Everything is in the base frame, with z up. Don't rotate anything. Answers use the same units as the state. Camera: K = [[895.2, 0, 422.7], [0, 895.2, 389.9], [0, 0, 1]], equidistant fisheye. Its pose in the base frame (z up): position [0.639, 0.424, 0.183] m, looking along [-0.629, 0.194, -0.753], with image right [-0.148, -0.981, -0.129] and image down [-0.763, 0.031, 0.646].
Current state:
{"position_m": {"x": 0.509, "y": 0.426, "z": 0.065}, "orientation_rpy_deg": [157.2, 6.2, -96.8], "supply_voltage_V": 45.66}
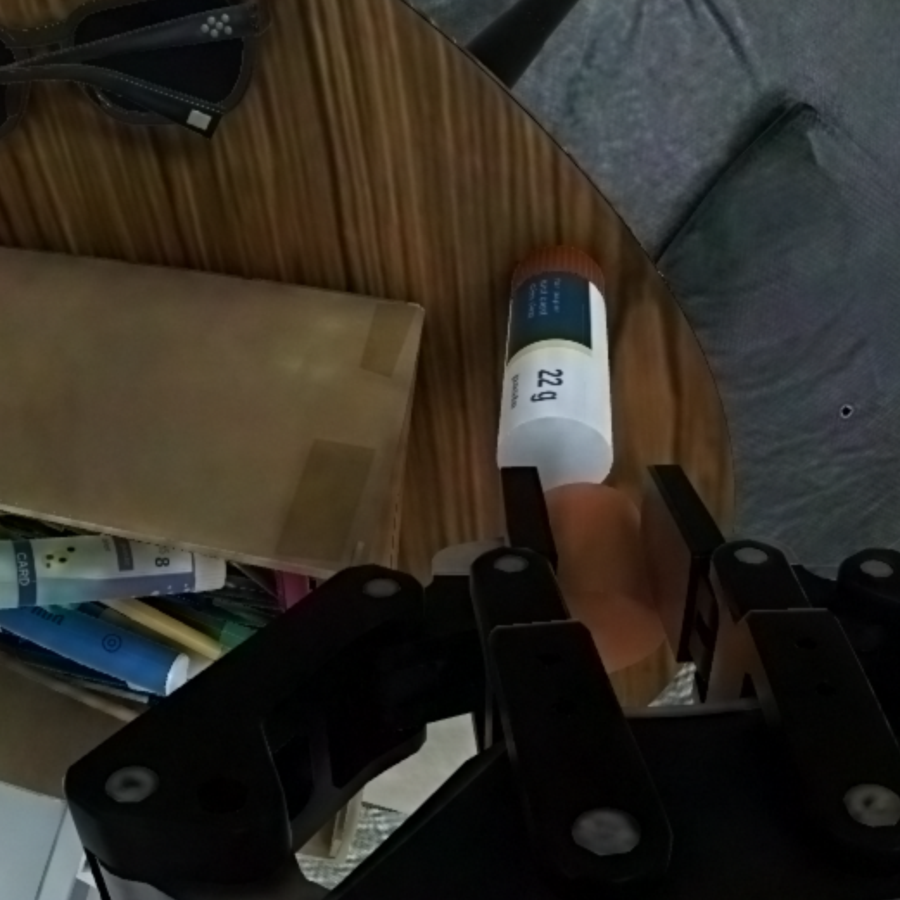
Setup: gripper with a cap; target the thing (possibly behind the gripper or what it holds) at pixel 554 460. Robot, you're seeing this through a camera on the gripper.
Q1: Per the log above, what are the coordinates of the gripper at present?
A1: {"x": 0.509, "y": 0.426, "z": 0.065}
